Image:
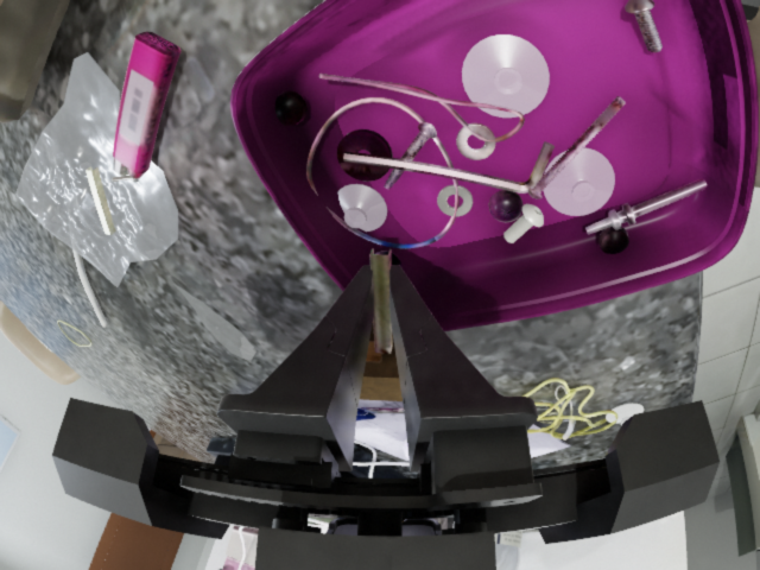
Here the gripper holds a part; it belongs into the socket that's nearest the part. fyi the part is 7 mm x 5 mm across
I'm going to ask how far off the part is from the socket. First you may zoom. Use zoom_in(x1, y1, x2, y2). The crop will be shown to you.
zoom_in(330, 260, 450, 380)
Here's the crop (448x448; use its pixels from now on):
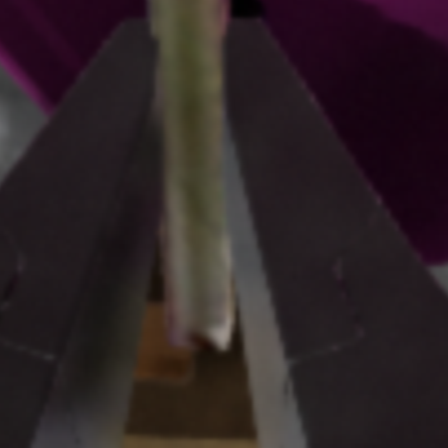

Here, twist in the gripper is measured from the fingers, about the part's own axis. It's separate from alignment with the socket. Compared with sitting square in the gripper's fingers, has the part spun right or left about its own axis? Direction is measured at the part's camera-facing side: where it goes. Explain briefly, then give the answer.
Across its leading end, its midline runs from (170, 330) to (229, 337)
Square in the fingers, that would run from (170, 334) to (230, 334)
So it's rolled about 10° left
So: Left

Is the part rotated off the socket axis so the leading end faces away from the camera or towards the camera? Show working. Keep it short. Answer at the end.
If it were straight, the part would be seen about 36° from end-on
It's seen about 46° from end-on
Its rear end leans 46 - 36 = 10° away from the camera, so its leading end points towards the camera
So: Towards

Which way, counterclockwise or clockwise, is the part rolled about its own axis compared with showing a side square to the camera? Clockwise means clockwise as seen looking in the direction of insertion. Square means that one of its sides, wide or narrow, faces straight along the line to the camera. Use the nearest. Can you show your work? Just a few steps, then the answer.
Across its leading end, its midline runs from (170, 330) to (229, 337)
Square to the camera, that would run from (170, 335) to (230, 333)
So it's rolled about 12° clockwise
So: Clockwise

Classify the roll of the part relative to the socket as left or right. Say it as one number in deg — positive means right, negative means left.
-6

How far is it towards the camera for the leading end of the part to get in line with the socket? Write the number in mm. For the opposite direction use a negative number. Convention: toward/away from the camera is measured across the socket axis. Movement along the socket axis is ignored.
-0.7

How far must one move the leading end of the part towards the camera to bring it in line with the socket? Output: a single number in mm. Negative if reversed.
-0.7

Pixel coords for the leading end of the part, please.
(200, 334)

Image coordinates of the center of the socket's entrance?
(138, 341)

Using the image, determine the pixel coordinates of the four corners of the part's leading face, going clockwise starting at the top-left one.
(175, 316), (233, 323), (225, 352), (166, 345)

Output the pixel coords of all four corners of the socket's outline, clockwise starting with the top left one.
(91, 304), (194, 308), (187, 379), (80, 375)

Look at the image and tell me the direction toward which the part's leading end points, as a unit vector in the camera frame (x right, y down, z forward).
[0.03, 0.83, 0.56]

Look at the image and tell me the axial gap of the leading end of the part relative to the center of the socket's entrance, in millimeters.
1.2

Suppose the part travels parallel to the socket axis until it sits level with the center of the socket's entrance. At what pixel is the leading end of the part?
(200, 340)
